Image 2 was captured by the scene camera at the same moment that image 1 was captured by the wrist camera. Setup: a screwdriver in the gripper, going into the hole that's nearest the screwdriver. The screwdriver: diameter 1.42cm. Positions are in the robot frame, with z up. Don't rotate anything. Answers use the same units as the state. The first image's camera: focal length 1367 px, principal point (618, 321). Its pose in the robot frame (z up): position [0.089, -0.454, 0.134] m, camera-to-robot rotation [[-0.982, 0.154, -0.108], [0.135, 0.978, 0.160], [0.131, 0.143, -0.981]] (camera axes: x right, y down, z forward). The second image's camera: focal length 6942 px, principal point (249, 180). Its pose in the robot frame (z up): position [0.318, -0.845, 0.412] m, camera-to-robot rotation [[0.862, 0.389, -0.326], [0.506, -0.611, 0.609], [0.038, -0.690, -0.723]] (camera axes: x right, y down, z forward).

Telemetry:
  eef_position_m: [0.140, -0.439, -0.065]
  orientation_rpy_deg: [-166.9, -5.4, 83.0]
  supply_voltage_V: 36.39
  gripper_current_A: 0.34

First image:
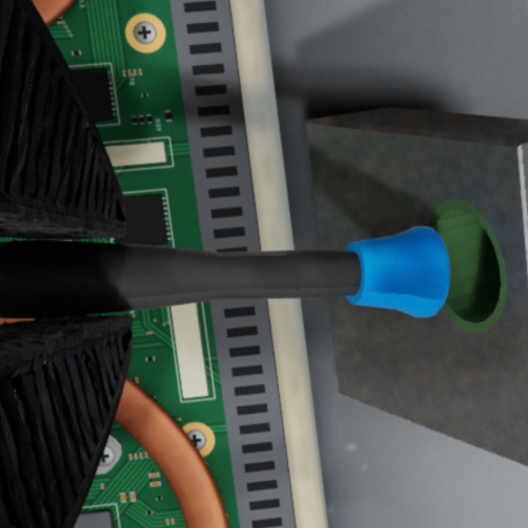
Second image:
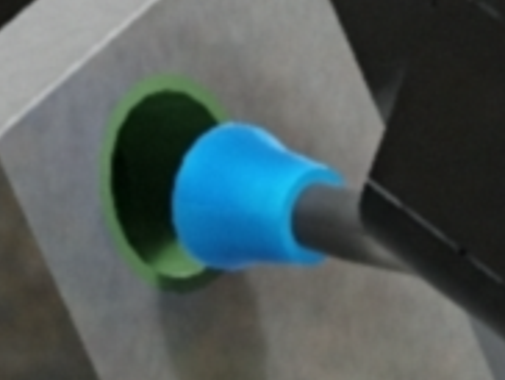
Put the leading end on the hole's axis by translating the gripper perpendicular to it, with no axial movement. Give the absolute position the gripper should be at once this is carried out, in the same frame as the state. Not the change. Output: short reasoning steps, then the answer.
Now at [0.140, -0.439, -0.065]
Move by [-0.001, 0.000, 0.001]
x: 0.140 - 0.001 = 0.139
y: -0.439 + 0.000 = -0.439
z: -0.065 + 0.001 = -0.064
Final answer: [0.139, -0.439, -0.064]
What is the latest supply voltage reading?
36.39 V
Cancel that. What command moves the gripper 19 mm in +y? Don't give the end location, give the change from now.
[0.000, 0.019, 0.000]
